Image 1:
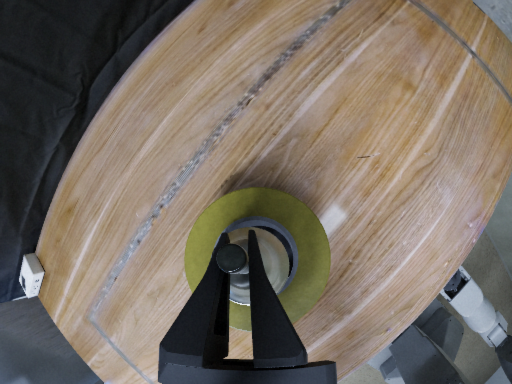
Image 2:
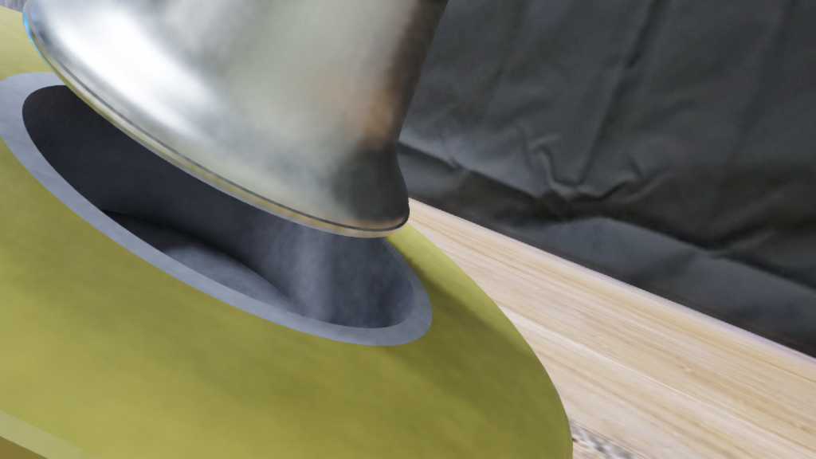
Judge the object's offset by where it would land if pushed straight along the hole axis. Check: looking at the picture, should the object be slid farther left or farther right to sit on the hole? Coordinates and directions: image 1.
Farther right
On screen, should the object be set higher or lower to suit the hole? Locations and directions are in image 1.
higher
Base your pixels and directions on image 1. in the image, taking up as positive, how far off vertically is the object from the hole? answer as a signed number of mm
-9 mm
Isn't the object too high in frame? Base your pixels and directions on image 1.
No
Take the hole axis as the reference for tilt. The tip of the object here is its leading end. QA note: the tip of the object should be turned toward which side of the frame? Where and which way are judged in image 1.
Right
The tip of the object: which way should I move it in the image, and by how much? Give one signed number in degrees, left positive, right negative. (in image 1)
-5°
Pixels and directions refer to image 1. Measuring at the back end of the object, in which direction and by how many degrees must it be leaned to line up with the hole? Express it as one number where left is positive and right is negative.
+5°
